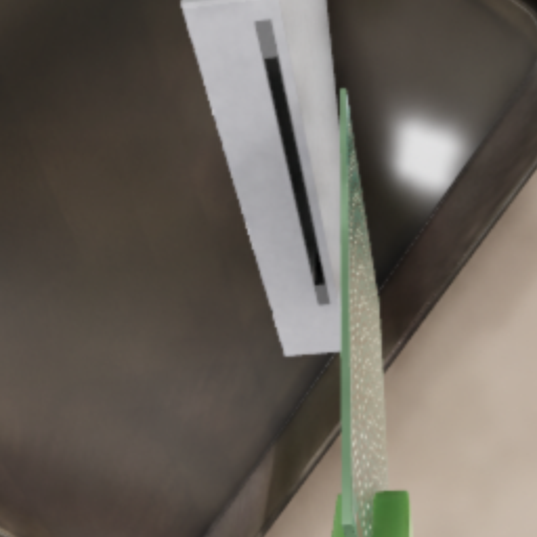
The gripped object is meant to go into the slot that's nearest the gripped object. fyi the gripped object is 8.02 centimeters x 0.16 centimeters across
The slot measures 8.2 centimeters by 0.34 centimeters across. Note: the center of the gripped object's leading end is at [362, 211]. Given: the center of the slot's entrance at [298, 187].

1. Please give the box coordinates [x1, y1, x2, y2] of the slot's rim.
[264, 57, 325, 285]

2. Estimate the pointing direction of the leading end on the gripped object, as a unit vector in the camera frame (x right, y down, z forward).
[0.00, -0.73, 0.68]

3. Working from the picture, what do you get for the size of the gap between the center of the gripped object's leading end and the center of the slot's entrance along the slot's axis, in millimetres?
5.2 mm

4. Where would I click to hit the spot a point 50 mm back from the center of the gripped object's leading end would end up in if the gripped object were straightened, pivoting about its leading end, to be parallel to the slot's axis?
[366, 342]

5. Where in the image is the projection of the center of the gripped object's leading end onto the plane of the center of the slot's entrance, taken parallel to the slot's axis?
[361, 199]

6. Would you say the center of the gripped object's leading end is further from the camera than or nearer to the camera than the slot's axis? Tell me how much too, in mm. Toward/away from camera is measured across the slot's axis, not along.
further, 4.4 mm

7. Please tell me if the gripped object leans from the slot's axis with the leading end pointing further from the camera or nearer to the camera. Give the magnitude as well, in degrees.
further, 1°

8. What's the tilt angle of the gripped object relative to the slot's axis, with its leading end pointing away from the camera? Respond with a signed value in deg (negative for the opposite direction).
1

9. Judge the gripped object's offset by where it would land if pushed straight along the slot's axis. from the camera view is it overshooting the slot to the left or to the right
to the right

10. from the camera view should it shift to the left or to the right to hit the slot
to the left

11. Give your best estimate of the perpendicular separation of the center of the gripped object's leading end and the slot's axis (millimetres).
19.1 mm
